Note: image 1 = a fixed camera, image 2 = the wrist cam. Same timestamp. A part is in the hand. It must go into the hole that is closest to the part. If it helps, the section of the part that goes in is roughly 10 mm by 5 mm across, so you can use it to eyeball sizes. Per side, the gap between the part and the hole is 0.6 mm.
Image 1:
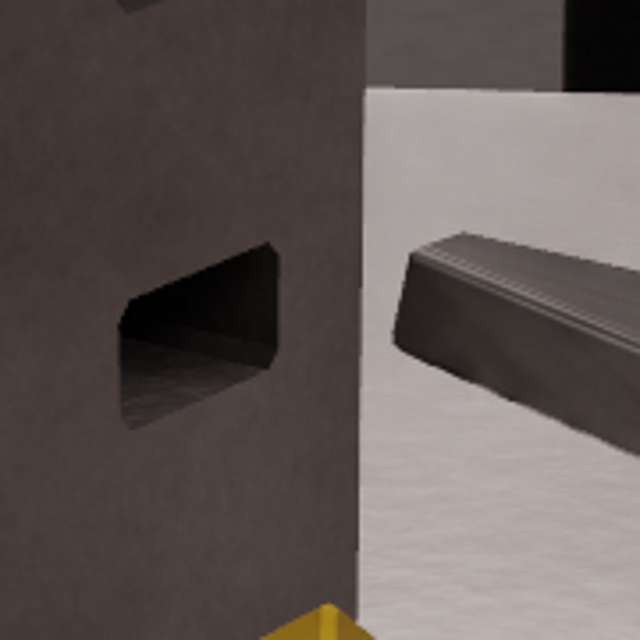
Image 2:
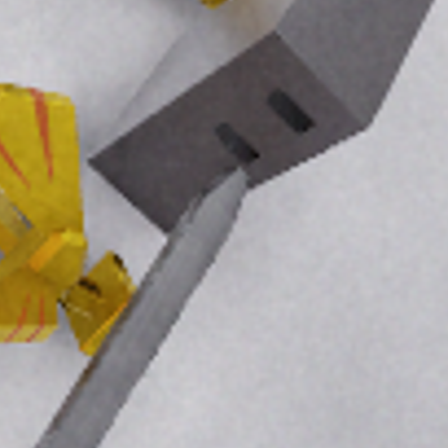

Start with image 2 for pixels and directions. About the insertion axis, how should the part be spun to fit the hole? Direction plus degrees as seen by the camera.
CCW 5.8°
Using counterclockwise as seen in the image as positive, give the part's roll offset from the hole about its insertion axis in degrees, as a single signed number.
-5.8
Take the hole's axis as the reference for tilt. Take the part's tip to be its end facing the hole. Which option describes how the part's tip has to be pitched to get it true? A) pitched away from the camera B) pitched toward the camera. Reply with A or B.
A
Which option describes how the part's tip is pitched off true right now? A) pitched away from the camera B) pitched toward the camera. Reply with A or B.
B
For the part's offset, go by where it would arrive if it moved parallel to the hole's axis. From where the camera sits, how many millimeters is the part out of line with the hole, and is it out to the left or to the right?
4.1 mm, to the right
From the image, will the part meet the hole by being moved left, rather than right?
Yes
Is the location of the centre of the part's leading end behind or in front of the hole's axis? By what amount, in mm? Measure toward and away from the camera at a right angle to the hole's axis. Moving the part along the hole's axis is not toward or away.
In front, 1.7 mm
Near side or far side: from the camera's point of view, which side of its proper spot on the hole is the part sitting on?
Near side
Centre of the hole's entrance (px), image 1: (200, 335)
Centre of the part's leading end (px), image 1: (417, 287)
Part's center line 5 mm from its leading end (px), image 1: (530, 323)
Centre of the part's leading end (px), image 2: (239, 173)
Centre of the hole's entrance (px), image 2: (235, 143)
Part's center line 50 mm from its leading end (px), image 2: (126, 352)
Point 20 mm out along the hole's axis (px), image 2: (198, 202)
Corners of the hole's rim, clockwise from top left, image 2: (209, 131), (225, 121), (261, 156), (244, 165)
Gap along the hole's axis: 8.2 mm
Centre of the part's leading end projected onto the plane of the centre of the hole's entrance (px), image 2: (253, 149)
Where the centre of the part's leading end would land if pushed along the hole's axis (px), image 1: (247, 253)
